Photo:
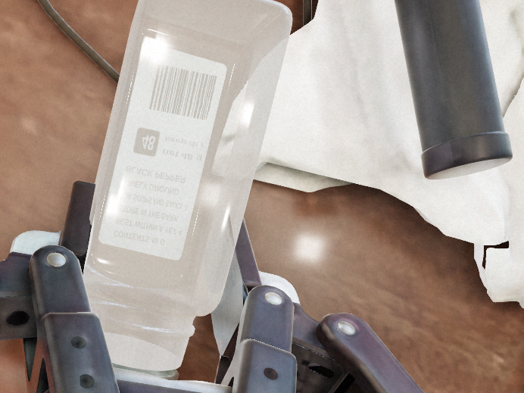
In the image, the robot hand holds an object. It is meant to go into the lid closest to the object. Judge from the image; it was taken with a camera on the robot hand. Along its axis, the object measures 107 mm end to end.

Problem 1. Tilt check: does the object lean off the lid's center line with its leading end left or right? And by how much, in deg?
0 deg

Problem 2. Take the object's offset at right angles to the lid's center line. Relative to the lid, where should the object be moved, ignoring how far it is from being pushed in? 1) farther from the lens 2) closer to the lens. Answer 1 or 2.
2

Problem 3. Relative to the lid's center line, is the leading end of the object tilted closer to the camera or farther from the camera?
farther

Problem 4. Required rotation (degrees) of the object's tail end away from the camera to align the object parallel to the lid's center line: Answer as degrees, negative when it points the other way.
+6

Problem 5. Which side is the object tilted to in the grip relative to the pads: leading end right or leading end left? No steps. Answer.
left
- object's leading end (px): (125, 350)
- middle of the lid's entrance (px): (108, 355)
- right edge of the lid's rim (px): (174, 372)
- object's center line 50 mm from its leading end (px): (163, 196)
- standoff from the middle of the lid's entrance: 2.5 mm
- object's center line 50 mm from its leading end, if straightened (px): (163, 198)
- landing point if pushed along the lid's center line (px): (124, 358)
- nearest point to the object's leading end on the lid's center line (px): (110, 348)
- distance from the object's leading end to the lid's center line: 5.8 mm
